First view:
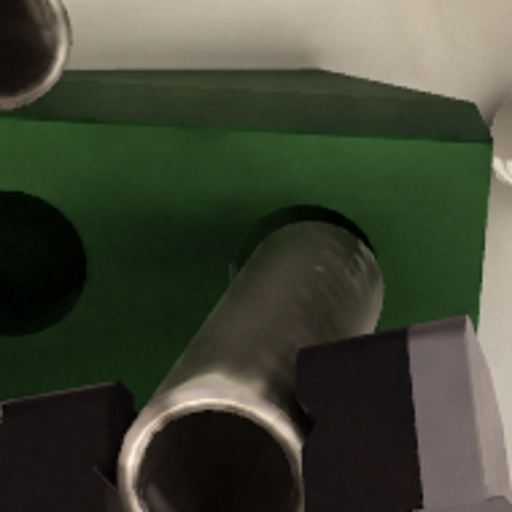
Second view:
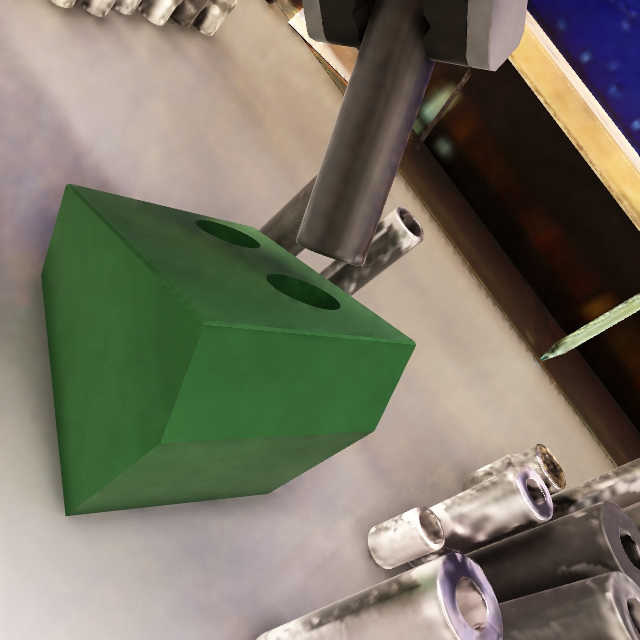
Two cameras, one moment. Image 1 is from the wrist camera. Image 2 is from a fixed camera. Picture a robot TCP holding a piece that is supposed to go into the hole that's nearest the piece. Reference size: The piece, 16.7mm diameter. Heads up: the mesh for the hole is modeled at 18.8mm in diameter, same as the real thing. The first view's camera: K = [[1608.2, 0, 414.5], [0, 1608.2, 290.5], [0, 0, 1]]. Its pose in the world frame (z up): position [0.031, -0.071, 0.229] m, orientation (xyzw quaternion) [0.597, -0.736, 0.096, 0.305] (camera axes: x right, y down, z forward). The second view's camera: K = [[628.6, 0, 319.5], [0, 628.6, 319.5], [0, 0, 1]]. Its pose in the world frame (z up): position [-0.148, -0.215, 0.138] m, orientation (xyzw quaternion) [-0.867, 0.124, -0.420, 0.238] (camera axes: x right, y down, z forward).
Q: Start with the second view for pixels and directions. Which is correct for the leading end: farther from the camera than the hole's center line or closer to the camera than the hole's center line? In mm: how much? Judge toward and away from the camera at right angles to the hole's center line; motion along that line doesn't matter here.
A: 0.6 mm farther
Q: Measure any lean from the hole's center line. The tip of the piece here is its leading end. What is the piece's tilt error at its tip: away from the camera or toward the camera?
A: The tip is off by 7° toward the camera.
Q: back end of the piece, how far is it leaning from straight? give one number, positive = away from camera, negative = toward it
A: +7°
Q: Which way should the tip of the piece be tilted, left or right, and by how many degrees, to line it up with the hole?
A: Left, 4 degrees
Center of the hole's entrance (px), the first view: (304, 277)
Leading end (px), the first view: (314, 287)
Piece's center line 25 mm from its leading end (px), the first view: (283, 349)
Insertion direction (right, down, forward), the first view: [-0.06, -0.31, 0.95]
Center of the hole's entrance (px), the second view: (303, 291)
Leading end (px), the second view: (328, 255)
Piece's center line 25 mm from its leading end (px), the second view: (365, 150)
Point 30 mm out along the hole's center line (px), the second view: (353, 170)
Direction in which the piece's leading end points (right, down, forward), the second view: [-0.32, 0.93, 0.16]
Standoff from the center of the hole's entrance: 10.2 mm
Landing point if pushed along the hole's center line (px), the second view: (312, 294)
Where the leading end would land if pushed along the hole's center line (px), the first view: (314, 263)
